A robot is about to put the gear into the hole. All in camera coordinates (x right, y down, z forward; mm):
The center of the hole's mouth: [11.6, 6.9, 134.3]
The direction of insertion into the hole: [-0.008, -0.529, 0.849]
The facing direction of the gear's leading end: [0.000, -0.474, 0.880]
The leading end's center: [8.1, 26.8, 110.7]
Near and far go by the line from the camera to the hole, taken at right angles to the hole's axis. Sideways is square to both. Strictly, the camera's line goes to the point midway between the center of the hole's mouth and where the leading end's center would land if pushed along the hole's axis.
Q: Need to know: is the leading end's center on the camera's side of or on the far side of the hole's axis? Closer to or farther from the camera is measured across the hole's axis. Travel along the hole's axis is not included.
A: Far side

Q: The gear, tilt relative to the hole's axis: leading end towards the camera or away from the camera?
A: Away

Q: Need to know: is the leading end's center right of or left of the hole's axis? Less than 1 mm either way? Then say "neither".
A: Left

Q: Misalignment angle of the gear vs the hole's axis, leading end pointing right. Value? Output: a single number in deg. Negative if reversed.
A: 0
